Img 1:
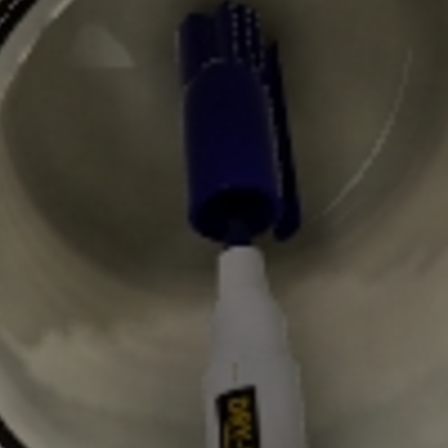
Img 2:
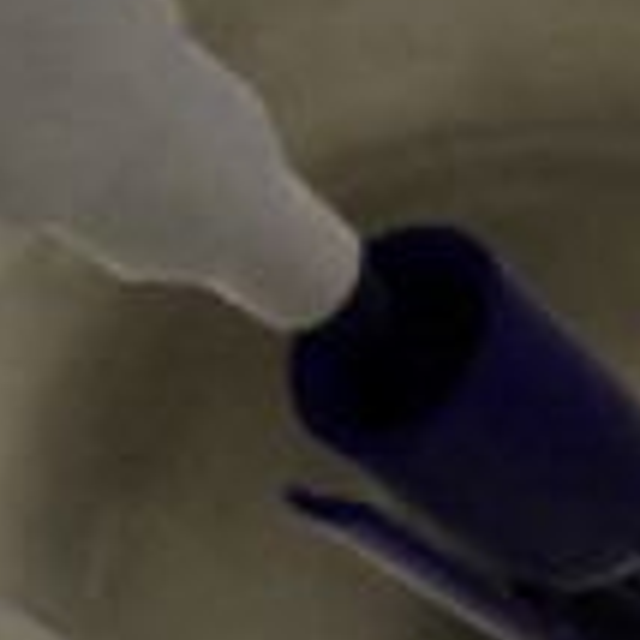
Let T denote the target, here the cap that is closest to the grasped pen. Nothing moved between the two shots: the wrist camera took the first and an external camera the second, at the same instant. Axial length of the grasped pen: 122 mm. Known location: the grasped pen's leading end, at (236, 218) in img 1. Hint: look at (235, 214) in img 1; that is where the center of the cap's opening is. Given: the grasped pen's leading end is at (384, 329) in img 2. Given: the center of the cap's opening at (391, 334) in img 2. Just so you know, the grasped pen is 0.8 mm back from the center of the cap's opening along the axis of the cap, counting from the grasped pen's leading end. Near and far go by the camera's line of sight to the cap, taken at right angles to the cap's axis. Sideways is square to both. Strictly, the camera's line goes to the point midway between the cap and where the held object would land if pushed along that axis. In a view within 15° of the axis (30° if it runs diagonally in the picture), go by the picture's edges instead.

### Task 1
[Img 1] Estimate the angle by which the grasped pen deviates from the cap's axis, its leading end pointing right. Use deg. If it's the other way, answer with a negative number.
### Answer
0
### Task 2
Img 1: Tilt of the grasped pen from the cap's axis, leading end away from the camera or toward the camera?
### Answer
Toward
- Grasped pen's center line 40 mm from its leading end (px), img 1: (256, 441)
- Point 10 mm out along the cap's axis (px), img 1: (240, 266)
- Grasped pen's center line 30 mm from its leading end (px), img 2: (50, 82)
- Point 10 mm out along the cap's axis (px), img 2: (299, 258)
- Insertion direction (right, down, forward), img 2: [0.51, 0.50, 0.70]
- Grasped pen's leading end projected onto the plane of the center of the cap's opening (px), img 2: (391, 335)
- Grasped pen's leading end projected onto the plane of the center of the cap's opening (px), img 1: (236, 214)
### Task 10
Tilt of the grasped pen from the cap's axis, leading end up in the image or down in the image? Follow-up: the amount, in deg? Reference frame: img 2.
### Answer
Up, 2°
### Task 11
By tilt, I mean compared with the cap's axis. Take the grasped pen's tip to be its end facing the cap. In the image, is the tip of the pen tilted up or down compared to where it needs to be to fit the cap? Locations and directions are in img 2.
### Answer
up
